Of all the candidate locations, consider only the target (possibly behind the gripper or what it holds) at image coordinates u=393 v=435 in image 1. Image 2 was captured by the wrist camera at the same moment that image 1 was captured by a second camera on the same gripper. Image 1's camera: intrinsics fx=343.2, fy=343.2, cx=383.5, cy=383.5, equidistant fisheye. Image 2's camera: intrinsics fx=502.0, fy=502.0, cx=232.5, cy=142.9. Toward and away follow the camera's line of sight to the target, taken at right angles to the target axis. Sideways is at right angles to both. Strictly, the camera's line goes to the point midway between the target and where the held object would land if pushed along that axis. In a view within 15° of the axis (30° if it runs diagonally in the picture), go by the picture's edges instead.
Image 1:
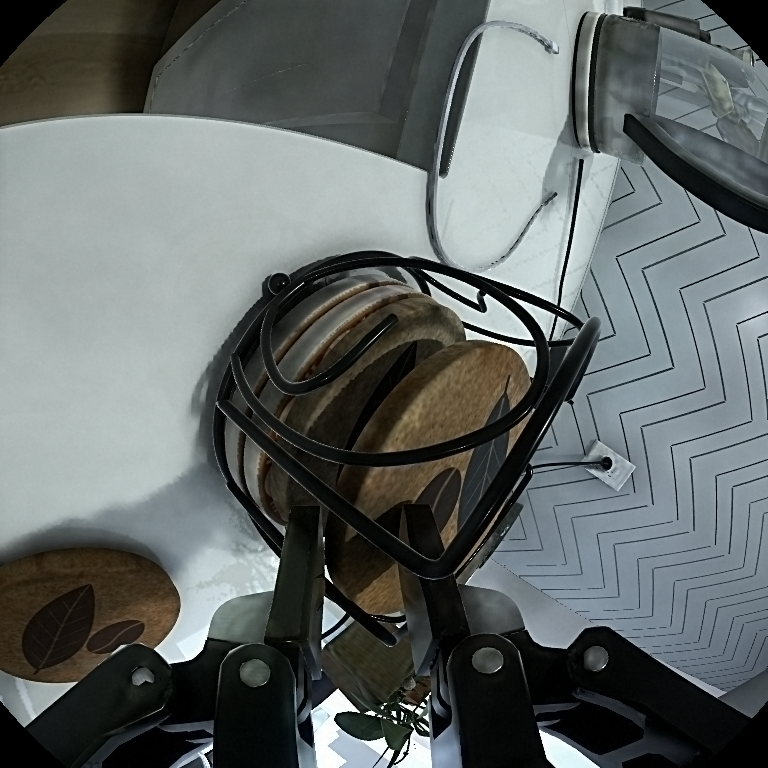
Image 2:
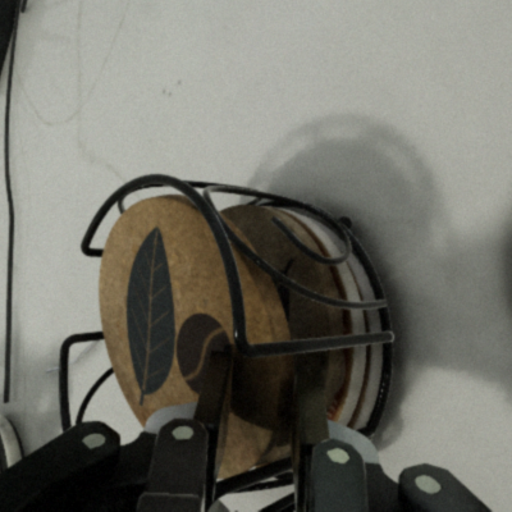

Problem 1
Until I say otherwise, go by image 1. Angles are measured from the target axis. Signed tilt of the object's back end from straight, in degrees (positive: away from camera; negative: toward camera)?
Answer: -15.7°
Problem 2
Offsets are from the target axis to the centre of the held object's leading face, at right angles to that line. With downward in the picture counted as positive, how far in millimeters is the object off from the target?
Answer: +4.2 mm
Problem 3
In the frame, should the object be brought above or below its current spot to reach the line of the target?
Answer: Above
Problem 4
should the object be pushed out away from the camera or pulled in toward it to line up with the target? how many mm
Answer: pushed out away from the camera, 1.3 mm
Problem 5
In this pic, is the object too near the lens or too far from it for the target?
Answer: Too near
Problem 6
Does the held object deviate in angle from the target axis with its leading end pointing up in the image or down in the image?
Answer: down
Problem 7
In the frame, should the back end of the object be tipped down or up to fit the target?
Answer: down
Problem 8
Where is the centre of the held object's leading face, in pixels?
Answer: (444, 484)
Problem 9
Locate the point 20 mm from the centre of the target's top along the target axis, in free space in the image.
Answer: (437, 465)
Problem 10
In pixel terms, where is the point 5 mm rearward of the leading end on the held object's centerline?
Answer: (456, 490)
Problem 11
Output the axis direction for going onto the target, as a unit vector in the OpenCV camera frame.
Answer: [-0.75, -0.47, 0.48]
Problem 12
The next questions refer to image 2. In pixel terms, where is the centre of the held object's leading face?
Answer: (188, 326)
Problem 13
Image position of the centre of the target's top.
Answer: (233, 325)
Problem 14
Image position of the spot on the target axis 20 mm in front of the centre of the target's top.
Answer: (194, 327)
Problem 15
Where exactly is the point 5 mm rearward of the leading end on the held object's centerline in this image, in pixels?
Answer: (178, 330)
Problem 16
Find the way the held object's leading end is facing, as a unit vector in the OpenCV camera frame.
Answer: [0.69, -0.07, 0.72]
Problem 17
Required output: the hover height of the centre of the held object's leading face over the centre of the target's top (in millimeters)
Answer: 26.1 mm
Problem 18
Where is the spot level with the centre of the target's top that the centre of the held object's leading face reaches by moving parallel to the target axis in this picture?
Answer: (240, 323)
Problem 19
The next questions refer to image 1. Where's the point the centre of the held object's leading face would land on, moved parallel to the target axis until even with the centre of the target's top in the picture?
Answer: (386, 443)
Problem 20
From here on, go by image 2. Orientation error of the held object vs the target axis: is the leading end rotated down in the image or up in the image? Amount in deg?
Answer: up, 16.5°
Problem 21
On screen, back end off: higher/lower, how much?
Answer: Lower, 16.5°
